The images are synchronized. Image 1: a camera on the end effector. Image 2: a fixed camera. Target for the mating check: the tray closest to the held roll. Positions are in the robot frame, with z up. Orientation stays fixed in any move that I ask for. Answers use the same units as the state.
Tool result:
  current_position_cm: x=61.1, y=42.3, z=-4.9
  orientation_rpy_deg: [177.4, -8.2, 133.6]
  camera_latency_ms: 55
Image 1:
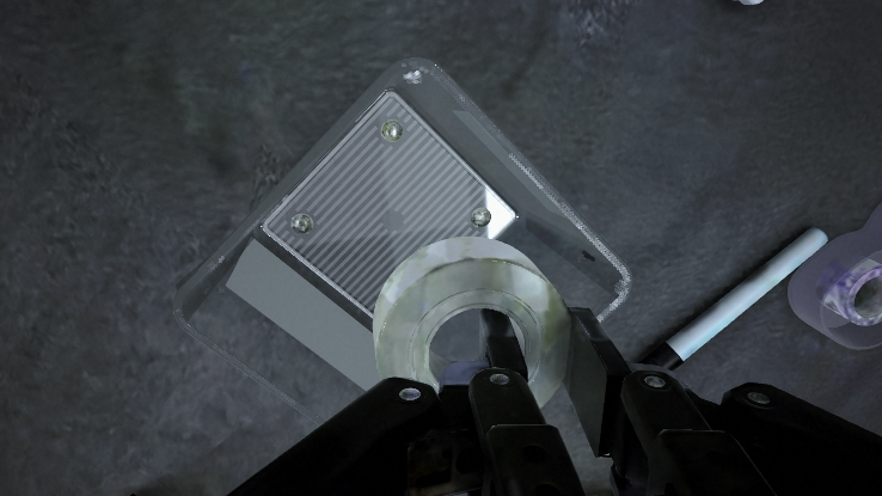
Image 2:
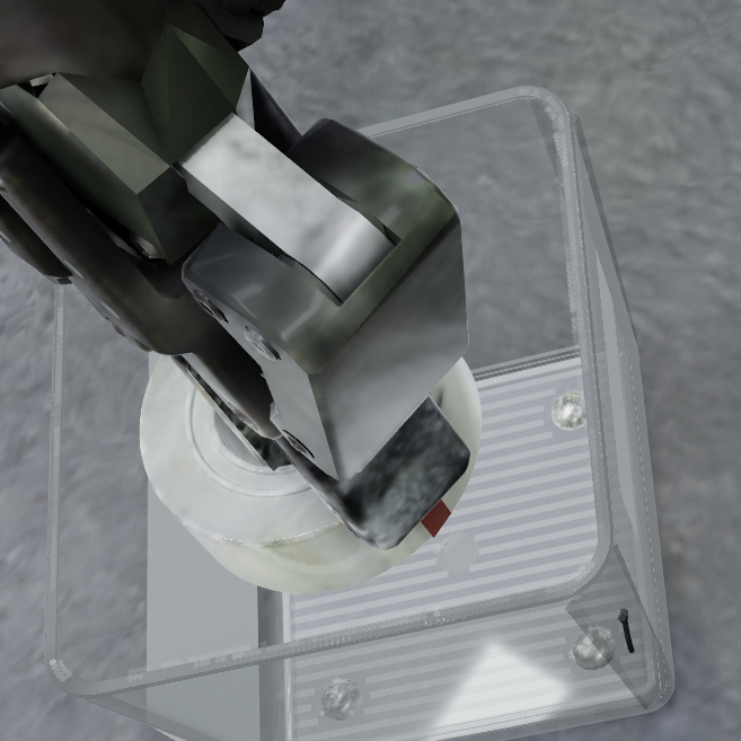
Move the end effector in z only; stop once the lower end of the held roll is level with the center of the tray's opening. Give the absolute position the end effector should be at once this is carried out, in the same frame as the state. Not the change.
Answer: x=61.1, y=42.3, z=-5.1
